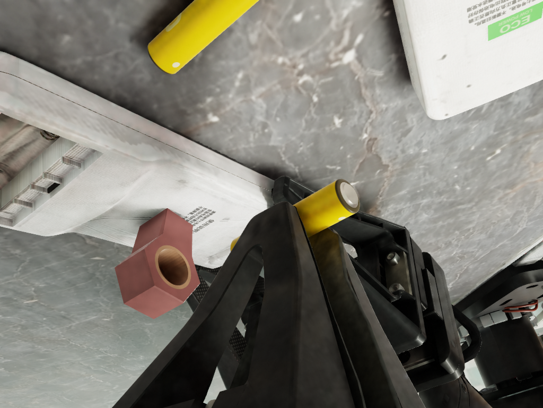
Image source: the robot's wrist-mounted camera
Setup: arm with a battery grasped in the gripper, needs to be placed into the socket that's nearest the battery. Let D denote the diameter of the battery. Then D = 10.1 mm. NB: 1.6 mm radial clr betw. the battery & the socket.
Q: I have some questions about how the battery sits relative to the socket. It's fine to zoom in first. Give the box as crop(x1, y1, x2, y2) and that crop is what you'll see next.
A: crop(140, 178, 370, 408)
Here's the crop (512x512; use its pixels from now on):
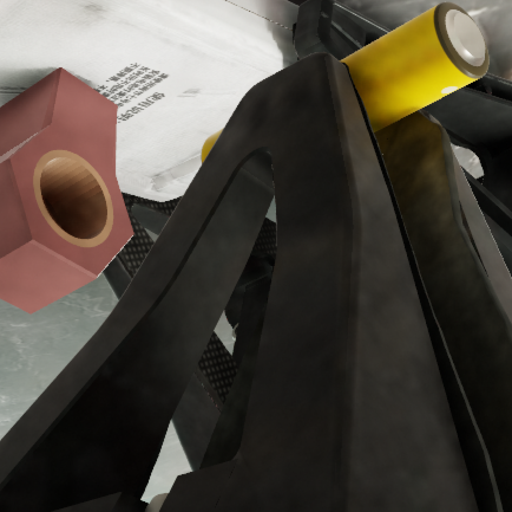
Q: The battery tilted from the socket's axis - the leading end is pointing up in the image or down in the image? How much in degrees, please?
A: 0 degrees
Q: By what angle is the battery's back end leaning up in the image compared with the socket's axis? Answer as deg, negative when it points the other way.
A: 0
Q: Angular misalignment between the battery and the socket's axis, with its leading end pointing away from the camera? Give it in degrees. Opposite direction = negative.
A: 7
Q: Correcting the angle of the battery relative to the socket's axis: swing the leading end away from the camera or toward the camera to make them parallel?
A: toward
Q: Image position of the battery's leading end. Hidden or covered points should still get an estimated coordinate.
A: (221, 170)
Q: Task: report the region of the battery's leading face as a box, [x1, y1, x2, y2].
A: [194, 137, 247, 204]
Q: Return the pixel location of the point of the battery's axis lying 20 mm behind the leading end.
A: (325, 113)
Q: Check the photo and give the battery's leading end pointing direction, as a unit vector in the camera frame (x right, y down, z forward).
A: [-0.71, 0.42, 0.56]
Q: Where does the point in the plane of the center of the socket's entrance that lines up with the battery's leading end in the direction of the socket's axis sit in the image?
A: (97, 240)
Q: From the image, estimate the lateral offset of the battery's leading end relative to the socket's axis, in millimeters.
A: 7 mm
